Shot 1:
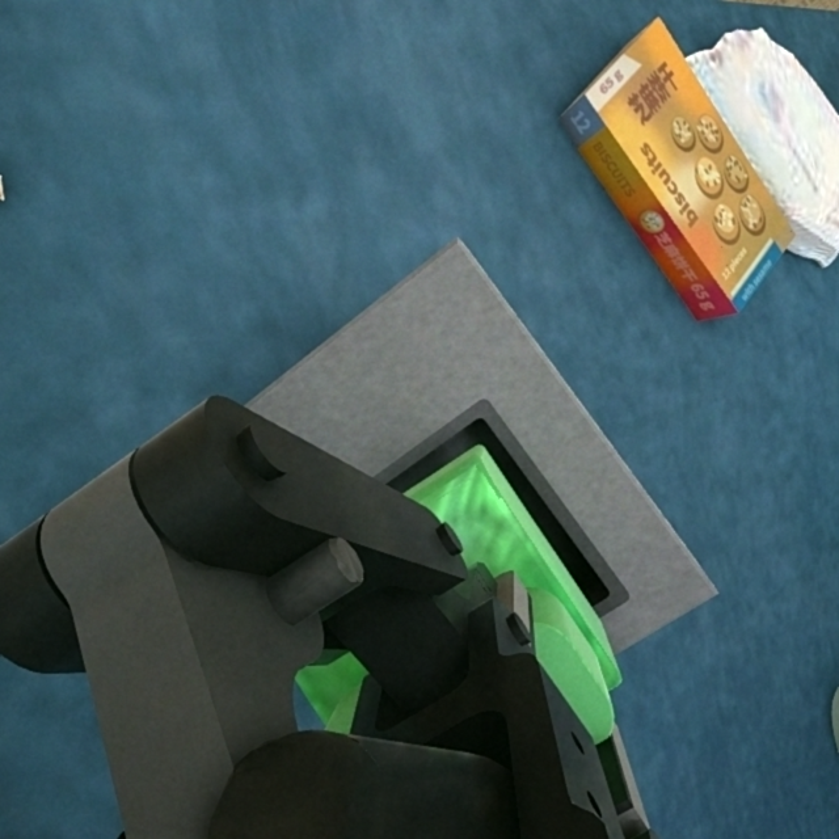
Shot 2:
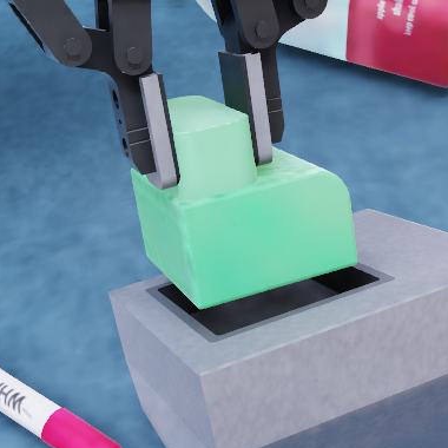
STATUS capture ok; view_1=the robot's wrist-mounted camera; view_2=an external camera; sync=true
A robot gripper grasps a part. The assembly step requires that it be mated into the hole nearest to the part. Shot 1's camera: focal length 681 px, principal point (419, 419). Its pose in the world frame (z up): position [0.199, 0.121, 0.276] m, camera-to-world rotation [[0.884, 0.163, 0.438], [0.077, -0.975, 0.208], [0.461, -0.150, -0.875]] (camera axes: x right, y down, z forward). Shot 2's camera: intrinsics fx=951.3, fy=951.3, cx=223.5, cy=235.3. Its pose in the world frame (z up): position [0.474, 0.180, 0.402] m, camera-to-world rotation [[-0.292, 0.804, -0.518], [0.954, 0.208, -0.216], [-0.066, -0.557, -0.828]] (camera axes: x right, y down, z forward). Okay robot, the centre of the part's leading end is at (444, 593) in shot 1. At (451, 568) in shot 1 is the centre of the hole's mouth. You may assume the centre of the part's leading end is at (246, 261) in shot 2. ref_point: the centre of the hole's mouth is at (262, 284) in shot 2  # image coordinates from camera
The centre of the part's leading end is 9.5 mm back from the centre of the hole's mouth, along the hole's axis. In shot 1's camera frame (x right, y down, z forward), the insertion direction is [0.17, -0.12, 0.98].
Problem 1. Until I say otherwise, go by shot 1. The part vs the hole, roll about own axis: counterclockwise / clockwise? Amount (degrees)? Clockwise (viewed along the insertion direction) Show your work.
Across its leading end, its midline runs from (385, 504) to (504, 683)
Matched to the hole, that would run from (382, 507) to (508, 681)
So it's rolled about 2° clockwise
So: 2° clockwise

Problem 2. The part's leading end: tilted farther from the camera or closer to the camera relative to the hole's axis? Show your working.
If it were straight, the part would be seen about 23° from end-on
It's seen about 18° from end-on
Its rear end leans 23 - 18 = 5° closer to the camera, so its leading end points farther from the camera
So: Farther

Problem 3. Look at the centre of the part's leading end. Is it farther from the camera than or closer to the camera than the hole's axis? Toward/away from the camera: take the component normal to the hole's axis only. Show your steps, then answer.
Shot 1: leading end at (444, 593), hole at (451, 568)
Shot 2: leading end at (246, 261), hole at (262, 284)
Let g be the gap along the axis, d the offset away from shot 1's camera, and s the offset to the right in shot 1
s ≈ 0.7 mm
In shot 1 it looks 7.2 mm out along the axis: 0.35 g + 0.94 d = 7.2
In shot 2 it looks 9.6 mm out along the axis: 0.95 g + 0.19 d - 0.26 s = 9.6
Solving: g = 9.5 mm, d = 4.1 mm
So: Farther
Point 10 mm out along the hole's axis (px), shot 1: (447, 580)
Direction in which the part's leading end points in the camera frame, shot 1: [0.13, -0.06, 0.99]
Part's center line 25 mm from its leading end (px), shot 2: (236, 197)
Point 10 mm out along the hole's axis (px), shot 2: (256, 259)
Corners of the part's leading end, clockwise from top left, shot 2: (146, 257), (285, 220), (359, 265), (199, 312)
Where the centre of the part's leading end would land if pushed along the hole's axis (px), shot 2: (251, 285)
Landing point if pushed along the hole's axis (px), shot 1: (449, 581)

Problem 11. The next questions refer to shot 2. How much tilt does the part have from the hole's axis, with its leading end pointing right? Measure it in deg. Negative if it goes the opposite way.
-3

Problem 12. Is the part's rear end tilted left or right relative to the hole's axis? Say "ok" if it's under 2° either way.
Right
